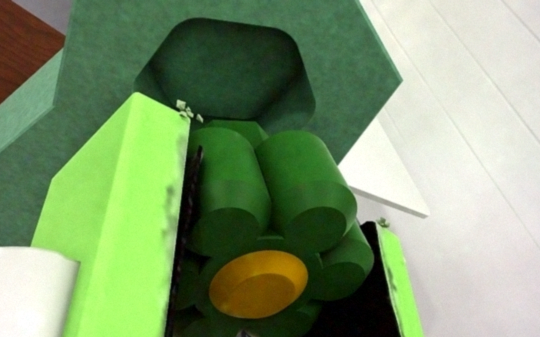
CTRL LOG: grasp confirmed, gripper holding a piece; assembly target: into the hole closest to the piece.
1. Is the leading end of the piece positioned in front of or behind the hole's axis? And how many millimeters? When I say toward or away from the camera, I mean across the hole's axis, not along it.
0.4 mm behind

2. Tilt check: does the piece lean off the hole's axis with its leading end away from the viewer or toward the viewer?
away
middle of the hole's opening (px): (226, 101)
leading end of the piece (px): (227, 163)
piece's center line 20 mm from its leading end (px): (245, 231)
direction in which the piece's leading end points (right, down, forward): [-0.21, -0.61, 0.77]
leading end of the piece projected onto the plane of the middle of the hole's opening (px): (225, 103)
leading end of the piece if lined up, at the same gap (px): (228, 161)
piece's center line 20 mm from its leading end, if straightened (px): (231, 241)
